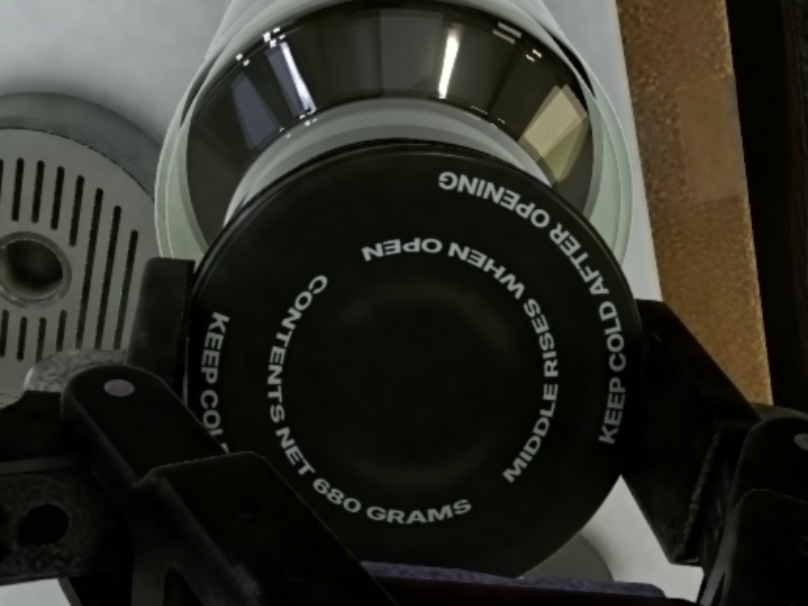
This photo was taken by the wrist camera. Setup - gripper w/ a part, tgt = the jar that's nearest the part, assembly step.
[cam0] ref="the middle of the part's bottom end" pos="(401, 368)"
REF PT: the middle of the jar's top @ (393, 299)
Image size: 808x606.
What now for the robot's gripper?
Tilt the part's rear end 9° left and 18° away from the camera, pivoting on its leading end. Then push it straight on.
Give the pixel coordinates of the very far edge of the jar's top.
(402, 450)
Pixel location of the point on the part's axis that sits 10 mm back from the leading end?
(414, 384)
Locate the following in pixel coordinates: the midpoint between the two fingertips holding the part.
(392, 314)
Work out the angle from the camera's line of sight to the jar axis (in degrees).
28
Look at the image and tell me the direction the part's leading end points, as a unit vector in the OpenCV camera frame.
[-0.04, -0.13, 0.99]
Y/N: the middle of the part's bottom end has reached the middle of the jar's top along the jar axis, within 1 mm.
no
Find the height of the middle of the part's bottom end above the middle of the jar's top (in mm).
21.5
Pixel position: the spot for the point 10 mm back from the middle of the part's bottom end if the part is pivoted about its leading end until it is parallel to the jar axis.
(403, 405)
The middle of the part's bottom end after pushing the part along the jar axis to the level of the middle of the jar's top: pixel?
(397, 301)
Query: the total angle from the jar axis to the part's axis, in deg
20
